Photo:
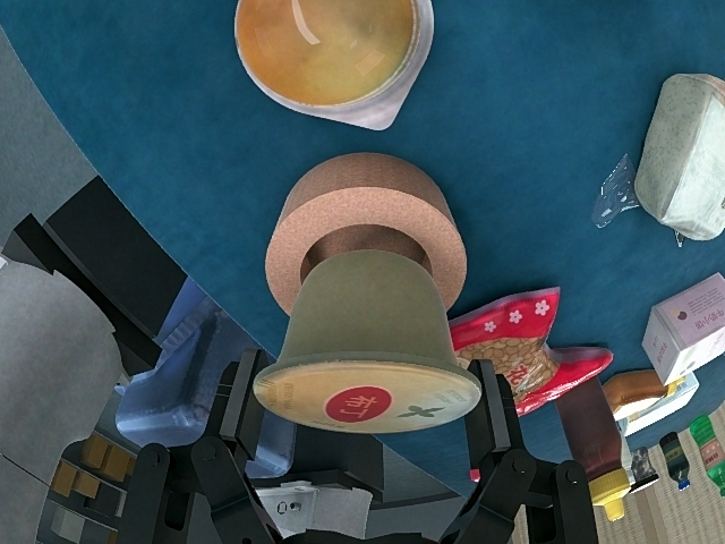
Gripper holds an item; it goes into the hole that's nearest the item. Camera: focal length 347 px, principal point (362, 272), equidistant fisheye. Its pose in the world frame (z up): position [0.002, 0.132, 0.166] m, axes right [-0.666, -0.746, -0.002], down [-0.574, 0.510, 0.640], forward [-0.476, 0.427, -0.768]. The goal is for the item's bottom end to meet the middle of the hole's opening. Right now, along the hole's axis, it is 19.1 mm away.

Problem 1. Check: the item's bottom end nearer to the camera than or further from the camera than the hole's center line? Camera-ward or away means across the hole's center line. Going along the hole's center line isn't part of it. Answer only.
Nearer
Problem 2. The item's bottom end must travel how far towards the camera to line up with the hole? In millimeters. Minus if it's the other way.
-10.6
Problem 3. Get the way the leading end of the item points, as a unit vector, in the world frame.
[0.11, -0.14, -0.98]
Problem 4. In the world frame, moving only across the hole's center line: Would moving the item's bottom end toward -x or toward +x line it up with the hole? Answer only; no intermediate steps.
-x
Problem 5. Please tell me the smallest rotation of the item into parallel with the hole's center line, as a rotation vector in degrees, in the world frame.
[8, 7, 0]
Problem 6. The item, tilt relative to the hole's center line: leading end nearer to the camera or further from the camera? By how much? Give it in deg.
Nearer, 10°
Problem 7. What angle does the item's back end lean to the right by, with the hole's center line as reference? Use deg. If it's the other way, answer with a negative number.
-2
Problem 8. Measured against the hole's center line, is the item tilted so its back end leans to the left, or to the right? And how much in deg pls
Left, 2°
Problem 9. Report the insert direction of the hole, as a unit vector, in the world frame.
[0.00, 0.00, -1.00]
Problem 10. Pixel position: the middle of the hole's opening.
(366, 280)
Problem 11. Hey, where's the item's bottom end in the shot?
(369, 291)
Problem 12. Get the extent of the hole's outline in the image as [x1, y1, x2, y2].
[300, 223, 431, 324]
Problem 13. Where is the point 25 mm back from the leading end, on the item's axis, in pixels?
(368, 344)
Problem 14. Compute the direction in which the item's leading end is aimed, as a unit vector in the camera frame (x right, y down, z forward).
[0.03, -0.77, 0.64]
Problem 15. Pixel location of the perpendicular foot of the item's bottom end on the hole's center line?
(366, 309)
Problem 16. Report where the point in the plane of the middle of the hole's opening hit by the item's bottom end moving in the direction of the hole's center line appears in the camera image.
(369, 263)
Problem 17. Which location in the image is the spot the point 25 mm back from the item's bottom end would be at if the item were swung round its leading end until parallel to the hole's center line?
(370, 338)
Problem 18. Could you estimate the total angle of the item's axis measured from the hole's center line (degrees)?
10°
